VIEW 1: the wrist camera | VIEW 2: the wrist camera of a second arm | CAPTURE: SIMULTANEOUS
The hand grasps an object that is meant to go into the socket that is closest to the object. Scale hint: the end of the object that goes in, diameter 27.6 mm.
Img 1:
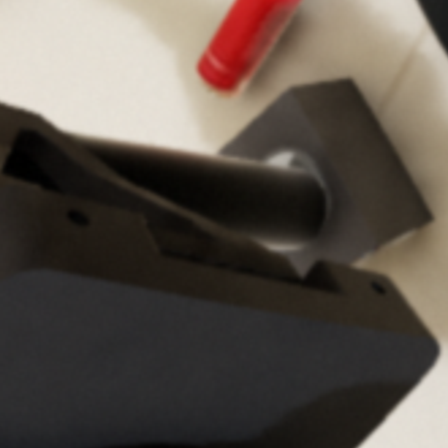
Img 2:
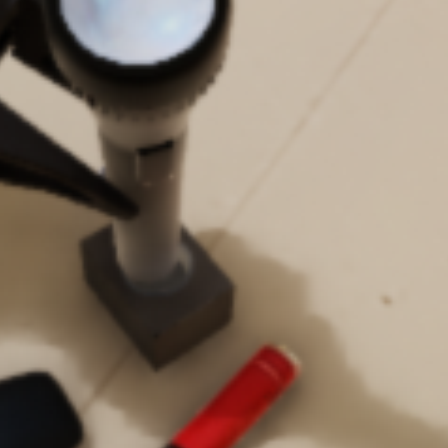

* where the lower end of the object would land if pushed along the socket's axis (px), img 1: x=300, y=206
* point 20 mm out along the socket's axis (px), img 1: x=253, y=207
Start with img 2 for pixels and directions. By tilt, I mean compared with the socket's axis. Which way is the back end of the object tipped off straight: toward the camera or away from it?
The back end is tipped toward the camera.
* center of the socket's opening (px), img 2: x=156, y=264
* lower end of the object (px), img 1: x=293, y=209
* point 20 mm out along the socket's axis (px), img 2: x=156, y=242
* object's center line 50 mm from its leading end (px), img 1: x=191, y=199
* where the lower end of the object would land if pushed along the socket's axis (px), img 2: x=147, y=257
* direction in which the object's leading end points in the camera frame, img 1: [0.78, 0.11, 0.62]
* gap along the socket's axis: 3.9 mm
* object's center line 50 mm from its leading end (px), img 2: x=146, y=223
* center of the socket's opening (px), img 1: x=290, y=195
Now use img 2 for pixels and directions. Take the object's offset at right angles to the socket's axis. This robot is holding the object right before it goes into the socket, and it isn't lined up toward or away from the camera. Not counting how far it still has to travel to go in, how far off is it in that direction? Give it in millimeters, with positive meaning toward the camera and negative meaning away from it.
-3.5 mm
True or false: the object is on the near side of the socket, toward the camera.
False
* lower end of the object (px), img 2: x=147, y=253
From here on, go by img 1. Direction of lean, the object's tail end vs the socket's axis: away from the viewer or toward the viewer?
toward
